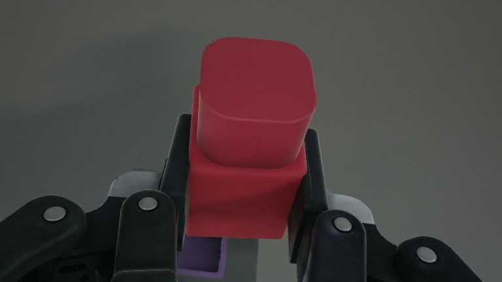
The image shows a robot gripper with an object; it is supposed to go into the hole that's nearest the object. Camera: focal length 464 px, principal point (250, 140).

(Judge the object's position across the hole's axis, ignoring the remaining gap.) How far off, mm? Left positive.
-18 mm
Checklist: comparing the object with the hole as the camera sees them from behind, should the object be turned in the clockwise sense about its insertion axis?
Yes
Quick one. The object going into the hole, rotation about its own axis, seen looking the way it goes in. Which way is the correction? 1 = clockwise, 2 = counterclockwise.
1
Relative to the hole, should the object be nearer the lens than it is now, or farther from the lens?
Farther
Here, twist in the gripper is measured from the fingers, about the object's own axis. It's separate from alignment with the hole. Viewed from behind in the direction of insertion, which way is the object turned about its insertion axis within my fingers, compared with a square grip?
Anticlockwise
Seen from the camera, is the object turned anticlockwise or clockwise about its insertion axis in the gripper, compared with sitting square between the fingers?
Anticlockwise
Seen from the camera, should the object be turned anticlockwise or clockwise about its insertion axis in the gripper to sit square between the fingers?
Clockwise
